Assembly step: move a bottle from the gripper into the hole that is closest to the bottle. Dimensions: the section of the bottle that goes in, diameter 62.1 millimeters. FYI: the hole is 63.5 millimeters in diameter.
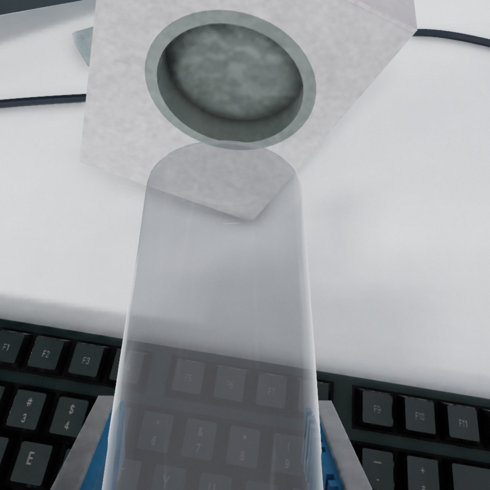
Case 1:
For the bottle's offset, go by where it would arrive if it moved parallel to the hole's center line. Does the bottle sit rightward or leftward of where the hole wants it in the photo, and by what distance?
Rightward, 7.0 mm
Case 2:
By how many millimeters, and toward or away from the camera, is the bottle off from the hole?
13.1 mm away from the camera.
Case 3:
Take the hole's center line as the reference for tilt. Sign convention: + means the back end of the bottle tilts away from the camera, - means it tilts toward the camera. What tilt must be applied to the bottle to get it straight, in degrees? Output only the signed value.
-2
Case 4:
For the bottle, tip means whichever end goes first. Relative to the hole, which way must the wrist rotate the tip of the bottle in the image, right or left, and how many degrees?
Right, 8 degrees
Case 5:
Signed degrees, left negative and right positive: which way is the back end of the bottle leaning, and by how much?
+8°
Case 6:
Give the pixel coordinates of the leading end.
[225, 182]
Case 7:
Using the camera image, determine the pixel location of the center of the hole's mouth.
[229, 91]
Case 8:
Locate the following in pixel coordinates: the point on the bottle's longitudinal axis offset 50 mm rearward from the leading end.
[220, 300]
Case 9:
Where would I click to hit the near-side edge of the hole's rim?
[242, 26]
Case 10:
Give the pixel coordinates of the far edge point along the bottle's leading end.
[215, 216]
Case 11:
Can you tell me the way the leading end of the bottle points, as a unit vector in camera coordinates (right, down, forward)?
[0.03, -0.87, 0.49]
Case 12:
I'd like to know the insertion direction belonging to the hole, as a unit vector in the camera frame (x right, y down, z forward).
[0.16, -0.83, 0.54]
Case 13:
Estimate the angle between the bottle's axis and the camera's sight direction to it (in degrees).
56°
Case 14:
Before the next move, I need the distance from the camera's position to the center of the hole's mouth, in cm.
19.3 cm
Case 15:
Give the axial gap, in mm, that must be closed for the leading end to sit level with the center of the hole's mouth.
38.5 mm
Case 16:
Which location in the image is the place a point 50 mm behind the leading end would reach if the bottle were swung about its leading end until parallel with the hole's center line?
[200, 295]
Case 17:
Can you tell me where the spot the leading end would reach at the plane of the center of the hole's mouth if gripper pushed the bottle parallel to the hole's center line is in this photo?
[239, 116]
